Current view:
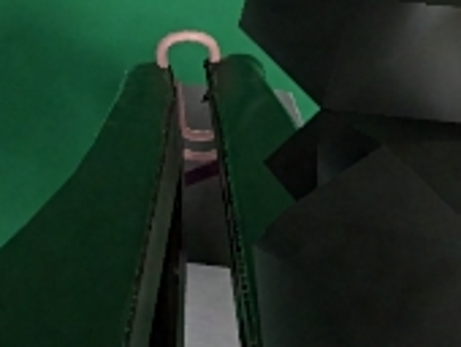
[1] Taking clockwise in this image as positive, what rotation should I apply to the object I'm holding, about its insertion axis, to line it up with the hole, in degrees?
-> -14°

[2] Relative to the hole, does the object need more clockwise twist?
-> No.

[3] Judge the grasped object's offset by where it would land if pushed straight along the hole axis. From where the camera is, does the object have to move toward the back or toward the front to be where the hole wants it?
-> front

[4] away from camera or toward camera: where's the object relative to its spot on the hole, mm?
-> away from camera, 1.5 mm

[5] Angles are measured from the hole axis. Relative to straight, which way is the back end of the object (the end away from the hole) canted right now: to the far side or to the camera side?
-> Camera side

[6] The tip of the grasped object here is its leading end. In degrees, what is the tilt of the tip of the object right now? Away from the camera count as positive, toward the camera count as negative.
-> +8°

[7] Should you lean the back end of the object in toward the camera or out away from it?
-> away

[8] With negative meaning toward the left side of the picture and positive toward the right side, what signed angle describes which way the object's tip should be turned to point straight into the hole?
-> +10°

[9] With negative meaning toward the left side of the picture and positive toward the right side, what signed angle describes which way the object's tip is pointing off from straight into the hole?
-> -10°
